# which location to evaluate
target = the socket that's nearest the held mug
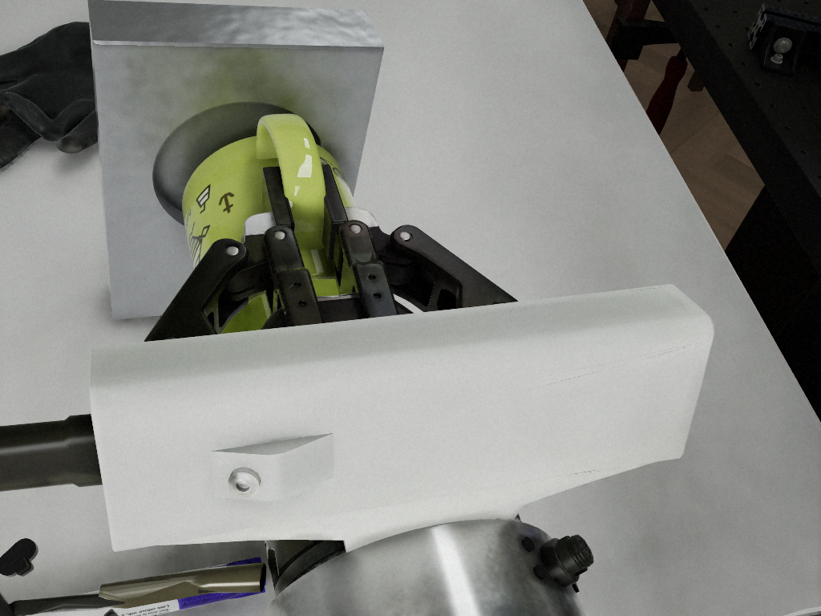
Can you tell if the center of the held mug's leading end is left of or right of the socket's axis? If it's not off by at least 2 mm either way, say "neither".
right
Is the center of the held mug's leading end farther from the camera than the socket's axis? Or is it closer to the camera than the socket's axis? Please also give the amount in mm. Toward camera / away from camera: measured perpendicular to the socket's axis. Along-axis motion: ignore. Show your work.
Leading end at (265, 200), socket at (241, 174)
Gap along the axis ≈ 2.7 mm
Pushed straight in, it lands at (264, 197)
Its miss has a component of 27.8 px farther from the camera
Scale that way ≈ 1.51 px/mm
Offset = 27.8 / 1.51 = 18.4 mm
Final answer: farther, 18.4 mm
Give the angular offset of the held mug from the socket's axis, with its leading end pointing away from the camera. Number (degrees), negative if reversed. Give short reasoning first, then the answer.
If it were straight, the held mug would be seen about 43° from end-on
It's seen about 43° from end-on
Its rear end leans 43 - 43 = 0°
Final answer: 0
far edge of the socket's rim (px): (258, 233)
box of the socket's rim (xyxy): [152, 101, 324, 236]
